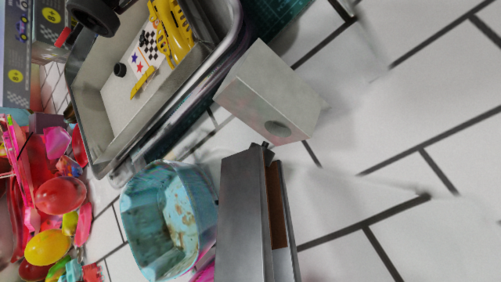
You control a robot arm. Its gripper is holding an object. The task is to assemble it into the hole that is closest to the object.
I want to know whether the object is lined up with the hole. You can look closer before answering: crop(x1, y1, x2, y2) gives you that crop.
crop(210, 90, 310, 190)
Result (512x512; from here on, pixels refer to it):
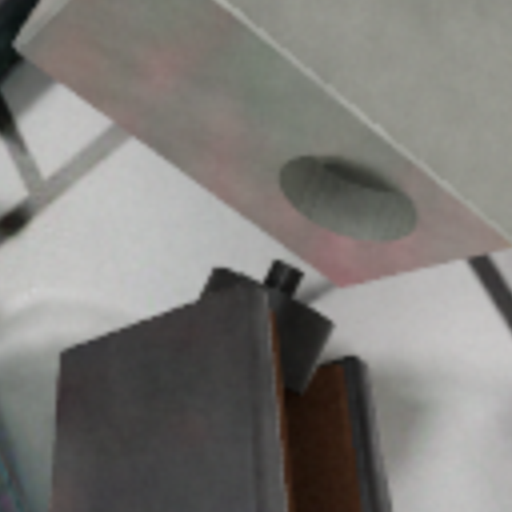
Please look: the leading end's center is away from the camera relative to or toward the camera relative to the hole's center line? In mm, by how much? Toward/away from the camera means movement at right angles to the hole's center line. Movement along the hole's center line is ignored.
away, 2 mm
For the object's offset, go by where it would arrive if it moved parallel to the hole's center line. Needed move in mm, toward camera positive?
2 mm
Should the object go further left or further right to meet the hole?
right
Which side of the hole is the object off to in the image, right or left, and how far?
Left, 3 mm
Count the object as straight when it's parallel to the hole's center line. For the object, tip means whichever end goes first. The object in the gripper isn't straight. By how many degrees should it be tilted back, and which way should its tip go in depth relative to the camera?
17.1°, tip away from the camera
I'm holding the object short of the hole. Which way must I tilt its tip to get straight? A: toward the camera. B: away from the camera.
B
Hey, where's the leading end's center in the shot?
[288, 267]
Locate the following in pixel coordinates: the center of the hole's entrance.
[347, 200]
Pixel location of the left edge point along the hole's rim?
[279, 172]
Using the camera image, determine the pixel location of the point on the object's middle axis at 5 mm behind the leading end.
[270, 304]
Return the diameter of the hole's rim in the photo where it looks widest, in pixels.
146 px
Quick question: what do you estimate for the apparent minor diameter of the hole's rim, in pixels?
73 px
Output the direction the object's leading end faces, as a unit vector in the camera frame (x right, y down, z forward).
[0.45, -0.89, 0.12]
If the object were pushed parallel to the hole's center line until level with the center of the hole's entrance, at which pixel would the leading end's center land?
[318, 198]
